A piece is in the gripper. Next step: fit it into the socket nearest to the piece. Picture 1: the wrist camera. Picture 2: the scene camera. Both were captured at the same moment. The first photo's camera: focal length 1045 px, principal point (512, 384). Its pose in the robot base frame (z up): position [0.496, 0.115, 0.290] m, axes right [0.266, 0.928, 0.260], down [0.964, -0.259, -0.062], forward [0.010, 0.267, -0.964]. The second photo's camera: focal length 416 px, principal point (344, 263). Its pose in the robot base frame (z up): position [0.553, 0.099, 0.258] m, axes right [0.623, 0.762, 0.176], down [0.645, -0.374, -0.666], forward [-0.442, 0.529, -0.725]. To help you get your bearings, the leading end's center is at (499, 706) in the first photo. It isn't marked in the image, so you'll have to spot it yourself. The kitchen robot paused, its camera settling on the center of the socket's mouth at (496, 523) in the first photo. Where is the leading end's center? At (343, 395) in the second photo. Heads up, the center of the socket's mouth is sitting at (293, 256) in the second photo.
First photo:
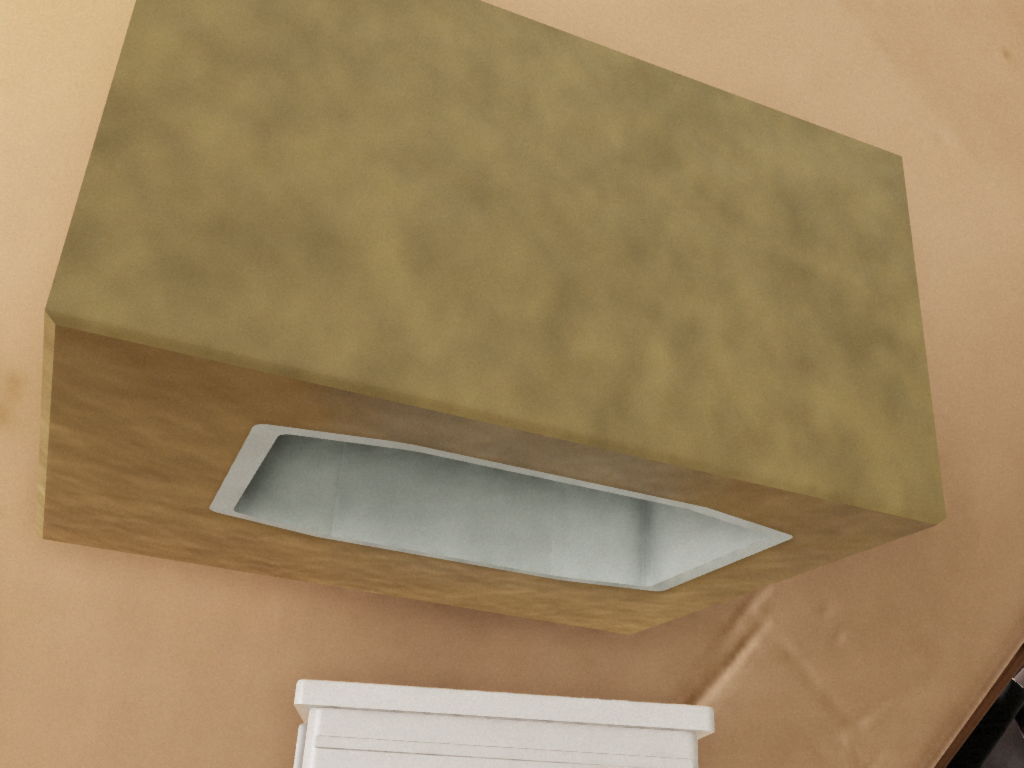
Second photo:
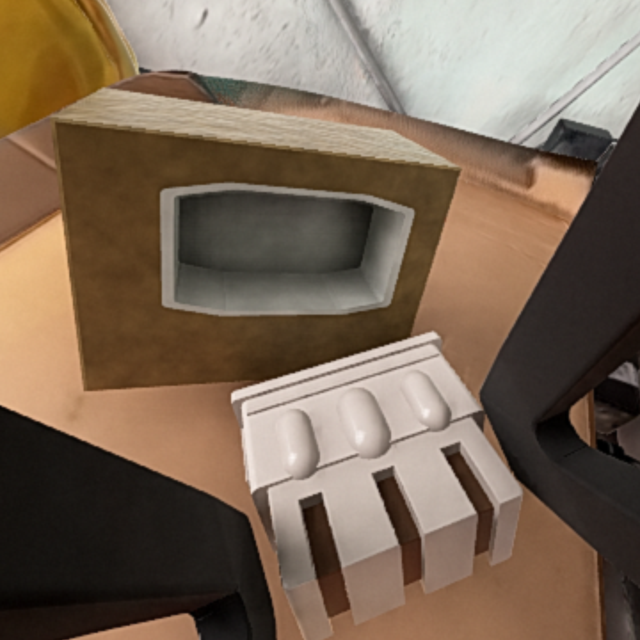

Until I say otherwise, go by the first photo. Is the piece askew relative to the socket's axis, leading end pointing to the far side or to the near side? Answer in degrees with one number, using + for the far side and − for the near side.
0

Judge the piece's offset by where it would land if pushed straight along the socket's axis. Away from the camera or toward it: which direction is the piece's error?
Away from the camera.

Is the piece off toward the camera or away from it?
away

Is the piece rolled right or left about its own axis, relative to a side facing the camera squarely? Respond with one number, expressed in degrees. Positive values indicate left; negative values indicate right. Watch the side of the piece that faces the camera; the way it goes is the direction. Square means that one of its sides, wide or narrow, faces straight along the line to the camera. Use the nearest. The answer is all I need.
-5

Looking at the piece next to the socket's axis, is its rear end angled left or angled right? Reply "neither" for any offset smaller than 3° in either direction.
neither

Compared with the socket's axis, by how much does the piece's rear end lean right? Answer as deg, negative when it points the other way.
1

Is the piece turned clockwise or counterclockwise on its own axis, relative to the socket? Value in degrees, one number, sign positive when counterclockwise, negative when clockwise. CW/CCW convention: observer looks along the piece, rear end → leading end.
17
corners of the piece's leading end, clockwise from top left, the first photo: (296, 677), (715, 705), (667, 731), (311, 707)
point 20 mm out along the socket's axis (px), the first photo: (479, 756)
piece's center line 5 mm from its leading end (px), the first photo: (497, 754)
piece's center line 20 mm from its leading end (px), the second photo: (377, 480)
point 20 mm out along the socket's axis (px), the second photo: (315, 314)
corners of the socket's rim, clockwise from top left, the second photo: (173, 184), (408, 204), (380, 309), (173, 311)
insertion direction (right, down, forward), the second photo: [-0.28, -0.47, 0.84]
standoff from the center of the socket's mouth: 12 mm
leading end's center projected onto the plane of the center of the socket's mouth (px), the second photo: (330, 358)
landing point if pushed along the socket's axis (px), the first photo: (506, 602)

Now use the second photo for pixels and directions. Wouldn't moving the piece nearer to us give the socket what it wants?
Yes

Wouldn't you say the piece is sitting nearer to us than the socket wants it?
No
